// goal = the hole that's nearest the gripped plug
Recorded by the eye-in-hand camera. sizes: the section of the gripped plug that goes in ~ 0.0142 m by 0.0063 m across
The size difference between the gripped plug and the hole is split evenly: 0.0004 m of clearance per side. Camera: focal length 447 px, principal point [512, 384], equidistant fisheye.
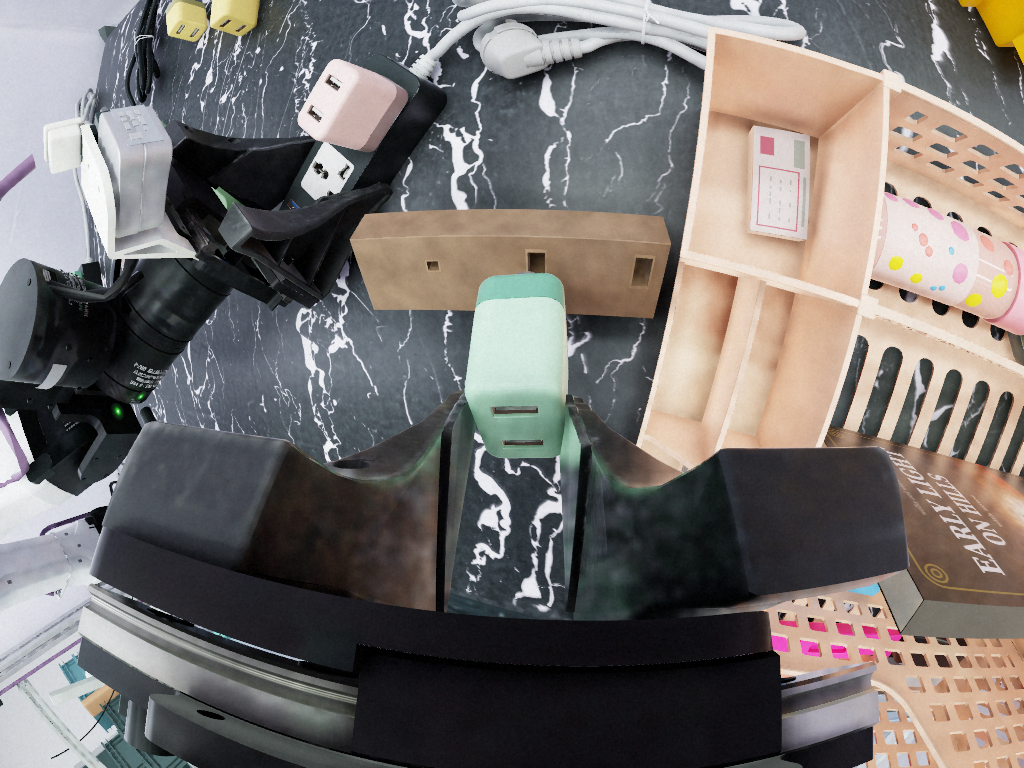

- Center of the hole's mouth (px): [536, 267]
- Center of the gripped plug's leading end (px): [528, 285]
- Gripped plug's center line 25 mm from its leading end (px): [525, 335]
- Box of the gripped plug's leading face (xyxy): [517, 270, 538, 300]
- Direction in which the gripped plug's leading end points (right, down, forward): [0.07, -0.80, 0.59]
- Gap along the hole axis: 22.2 mm
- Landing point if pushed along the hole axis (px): [532, 250]
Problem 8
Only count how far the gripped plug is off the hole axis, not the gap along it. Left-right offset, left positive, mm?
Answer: 2.4 mm
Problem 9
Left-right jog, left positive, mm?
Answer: -2.4 mm
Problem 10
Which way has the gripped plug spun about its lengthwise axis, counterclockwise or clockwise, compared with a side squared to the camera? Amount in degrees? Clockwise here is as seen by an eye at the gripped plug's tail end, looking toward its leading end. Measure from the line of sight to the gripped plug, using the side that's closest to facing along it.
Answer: 9 degrees counterclockwise
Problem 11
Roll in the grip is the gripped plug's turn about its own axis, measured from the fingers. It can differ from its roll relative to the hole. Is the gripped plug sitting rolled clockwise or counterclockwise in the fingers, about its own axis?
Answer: Counterclockwise
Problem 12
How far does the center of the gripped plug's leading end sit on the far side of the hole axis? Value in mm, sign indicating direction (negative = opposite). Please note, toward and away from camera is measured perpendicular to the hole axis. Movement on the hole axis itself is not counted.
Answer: -8.3
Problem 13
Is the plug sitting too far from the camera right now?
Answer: No
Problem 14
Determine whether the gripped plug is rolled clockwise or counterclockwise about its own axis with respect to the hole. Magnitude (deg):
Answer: 5 degrees counterclockwise
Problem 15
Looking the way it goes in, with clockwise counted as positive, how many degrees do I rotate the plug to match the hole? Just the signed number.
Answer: +5
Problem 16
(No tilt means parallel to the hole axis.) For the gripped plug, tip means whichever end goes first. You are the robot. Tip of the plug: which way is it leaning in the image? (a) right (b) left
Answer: b
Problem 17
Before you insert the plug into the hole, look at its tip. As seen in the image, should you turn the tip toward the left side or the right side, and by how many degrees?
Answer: The right side, 2 degrees
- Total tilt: 2 degrees
